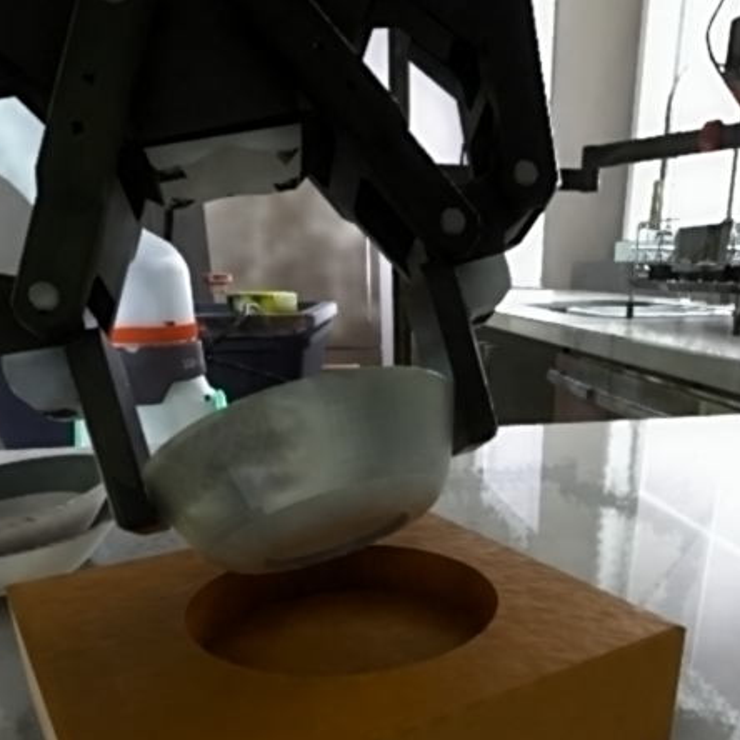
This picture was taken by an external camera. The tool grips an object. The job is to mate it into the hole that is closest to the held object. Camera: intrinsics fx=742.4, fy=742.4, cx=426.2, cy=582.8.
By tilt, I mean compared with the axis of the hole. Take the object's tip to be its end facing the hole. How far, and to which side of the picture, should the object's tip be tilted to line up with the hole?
16° to the left
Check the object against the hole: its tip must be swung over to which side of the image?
Left
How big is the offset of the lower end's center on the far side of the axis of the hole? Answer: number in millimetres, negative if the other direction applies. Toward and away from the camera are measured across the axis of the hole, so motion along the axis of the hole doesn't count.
-0.4
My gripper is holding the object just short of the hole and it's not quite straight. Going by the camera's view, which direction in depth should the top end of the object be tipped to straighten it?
Toward the camera
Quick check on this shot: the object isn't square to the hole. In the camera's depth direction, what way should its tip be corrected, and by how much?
Away from the camera, 31°
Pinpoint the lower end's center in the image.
(337,541)
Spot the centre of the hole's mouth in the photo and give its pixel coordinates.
(344,597)
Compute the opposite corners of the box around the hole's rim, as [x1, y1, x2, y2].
[184, 544, 497, 675]
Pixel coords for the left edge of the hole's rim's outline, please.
(185,606)
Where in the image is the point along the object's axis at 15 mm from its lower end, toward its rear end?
(314,477)
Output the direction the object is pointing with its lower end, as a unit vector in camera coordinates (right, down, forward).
[0.34, 0.93, -0.10]
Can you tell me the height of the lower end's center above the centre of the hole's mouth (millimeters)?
13.3 mm
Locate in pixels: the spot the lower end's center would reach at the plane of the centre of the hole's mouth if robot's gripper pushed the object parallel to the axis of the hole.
(340,598)
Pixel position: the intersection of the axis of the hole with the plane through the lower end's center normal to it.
(341,540)
